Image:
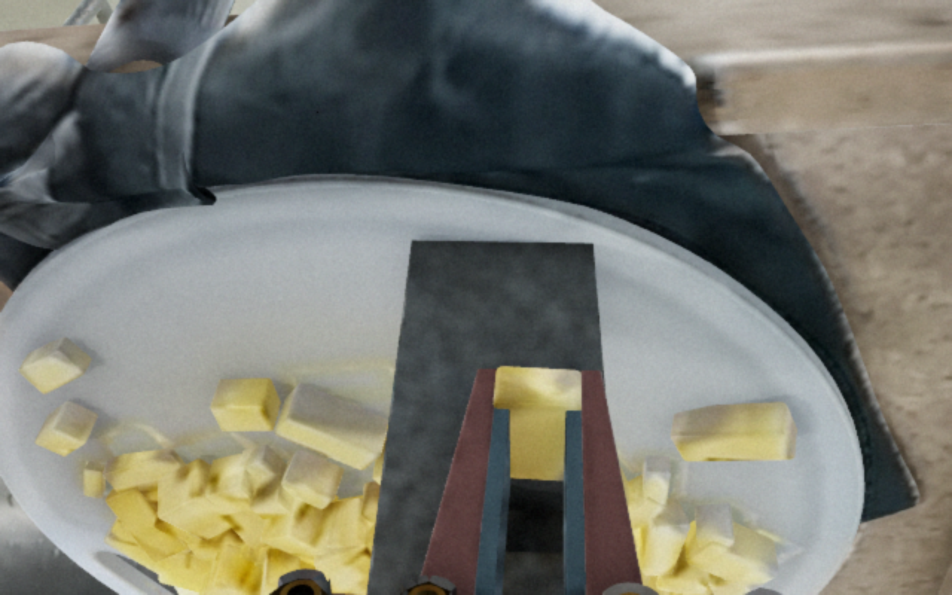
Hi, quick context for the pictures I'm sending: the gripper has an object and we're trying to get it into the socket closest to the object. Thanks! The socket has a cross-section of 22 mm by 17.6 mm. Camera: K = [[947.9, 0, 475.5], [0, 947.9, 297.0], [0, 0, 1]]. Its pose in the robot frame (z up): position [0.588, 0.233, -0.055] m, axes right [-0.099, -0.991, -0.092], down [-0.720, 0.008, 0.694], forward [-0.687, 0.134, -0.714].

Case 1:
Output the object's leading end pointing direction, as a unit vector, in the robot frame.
[-0.97, 0.08, 0.23]
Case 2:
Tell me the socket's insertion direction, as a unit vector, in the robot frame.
[-1.00, 0.09, 0.00]
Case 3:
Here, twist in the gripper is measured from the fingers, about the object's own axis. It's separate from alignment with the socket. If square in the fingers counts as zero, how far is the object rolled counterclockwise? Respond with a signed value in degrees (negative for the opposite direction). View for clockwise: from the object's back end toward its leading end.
0
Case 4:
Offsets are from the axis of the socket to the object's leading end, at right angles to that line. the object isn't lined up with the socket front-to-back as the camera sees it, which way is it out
back, away from the camera
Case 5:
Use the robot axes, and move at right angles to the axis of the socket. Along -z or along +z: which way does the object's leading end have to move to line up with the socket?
+z
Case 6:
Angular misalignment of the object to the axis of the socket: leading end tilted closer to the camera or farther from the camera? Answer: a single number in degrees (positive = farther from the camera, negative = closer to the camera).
-14
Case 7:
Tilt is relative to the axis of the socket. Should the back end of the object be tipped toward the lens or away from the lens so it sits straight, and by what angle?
Toward the lens, 14°
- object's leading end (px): (534, 460)
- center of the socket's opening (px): (531, 514)
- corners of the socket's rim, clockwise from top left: (479, 478), (582, 480), (586, 553), (477, 550)
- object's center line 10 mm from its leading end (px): (536, 422)
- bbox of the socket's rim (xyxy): [477, 478, 586, 553]
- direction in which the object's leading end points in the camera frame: [-0.01, 0.86, 0.51]
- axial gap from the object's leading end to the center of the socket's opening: 6.3 mm
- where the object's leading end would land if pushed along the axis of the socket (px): (533, 477)
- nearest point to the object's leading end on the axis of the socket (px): (532, 497)
